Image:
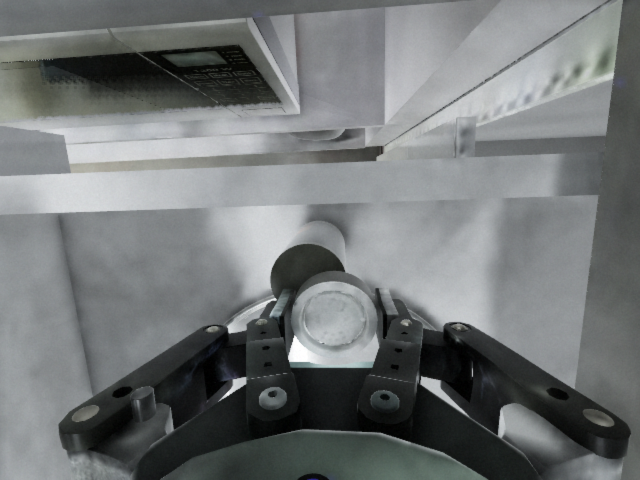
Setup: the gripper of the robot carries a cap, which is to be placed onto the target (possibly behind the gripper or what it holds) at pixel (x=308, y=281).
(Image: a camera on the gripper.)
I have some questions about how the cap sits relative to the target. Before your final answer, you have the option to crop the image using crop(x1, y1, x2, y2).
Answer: crop(240, 210, 450, 420)
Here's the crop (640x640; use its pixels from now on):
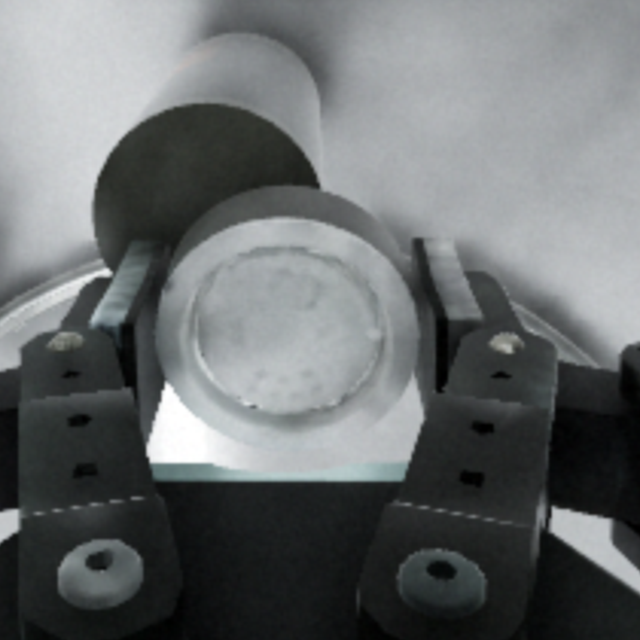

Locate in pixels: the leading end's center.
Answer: (288, 298)

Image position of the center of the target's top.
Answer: (208, 217)

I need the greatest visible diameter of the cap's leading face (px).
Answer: 246 px

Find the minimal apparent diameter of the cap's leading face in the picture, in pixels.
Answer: 217 px

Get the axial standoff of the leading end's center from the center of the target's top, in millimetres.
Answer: 8.9 mm

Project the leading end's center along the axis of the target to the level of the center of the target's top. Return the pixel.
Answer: (288, 278)

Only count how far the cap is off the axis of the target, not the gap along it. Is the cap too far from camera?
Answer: Yes

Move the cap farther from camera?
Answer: No
